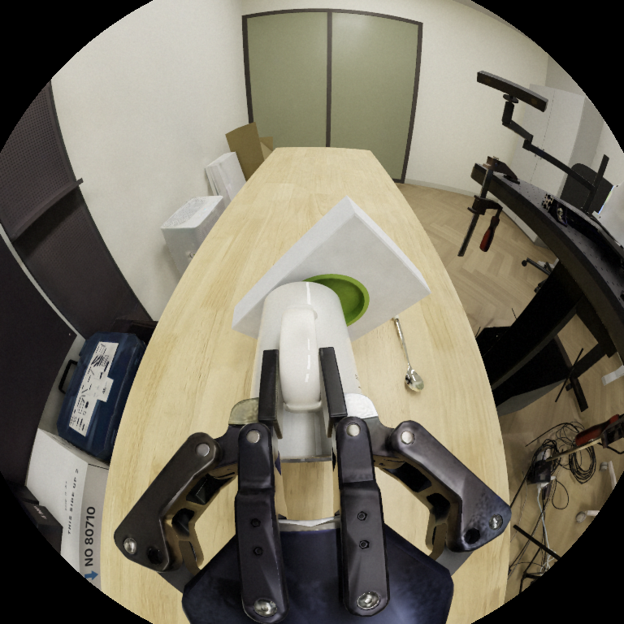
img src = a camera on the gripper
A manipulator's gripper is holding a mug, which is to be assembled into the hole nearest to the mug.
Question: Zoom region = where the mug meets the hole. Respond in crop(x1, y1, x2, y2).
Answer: crop(110, 280, 410, 580)
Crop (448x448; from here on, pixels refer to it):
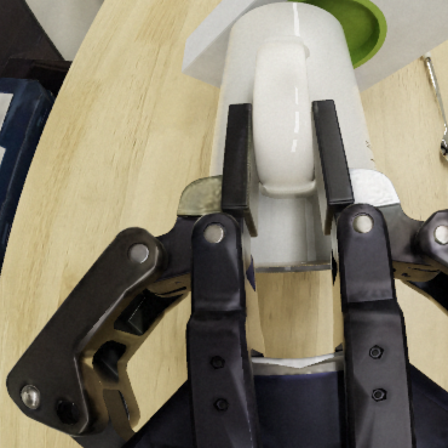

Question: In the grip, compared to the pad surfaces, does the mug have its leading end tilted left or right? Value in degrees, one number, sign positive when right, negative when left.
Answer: 1

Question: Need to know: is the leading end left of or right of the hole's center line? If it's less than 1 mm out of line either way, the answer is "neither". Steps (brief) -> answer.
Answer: Leading end at (286, 40), hole at (323, 40)
Gap along the axis ≈ 2.2 mm
Pushed straight in, it lands at (286, 37)
Its miss has a component of 36.0 px left
Scale that way ≈ 1.65 px/mm
Offset = 36.0 / 1.65 = 21.8 mm
So: left

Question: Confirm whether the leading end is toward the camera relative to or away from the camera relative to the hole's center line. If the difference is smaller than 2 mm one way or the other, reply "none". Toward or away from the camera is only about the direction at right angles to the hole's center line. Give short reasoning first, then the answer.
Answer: Leading end at (286, 40), hole at (323, 40)
Gap along the axis ≈ 2.2 mm
Pushed straight in, it lands at (286, 37)
Its miss has a component of 6.6 px toward the camera
Scale that way ≈ 1.08 px/mm
Offset = 6.6 / 1.08 = 6.1 mm
So: toward

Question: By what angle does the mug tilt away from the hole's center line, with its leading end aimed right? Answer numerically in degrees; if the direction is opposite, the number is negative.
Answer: 1

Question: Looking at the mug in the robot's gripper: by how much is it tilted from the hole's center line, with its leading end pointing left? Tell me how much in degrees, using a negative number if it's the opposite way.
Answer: -1

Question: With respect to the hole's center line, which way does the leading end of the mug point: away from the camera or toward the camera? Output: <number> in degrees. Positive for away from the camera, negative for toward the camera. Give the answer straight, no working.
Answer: -2

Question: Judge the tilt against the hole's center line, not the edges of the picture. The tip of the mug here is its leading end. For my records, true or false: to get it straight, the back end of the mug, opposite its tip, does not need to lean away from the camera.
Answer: True
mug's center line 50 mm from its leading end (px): (289, 116)
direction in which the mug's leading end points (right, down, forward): [-0.06, -0.80, 0.60]
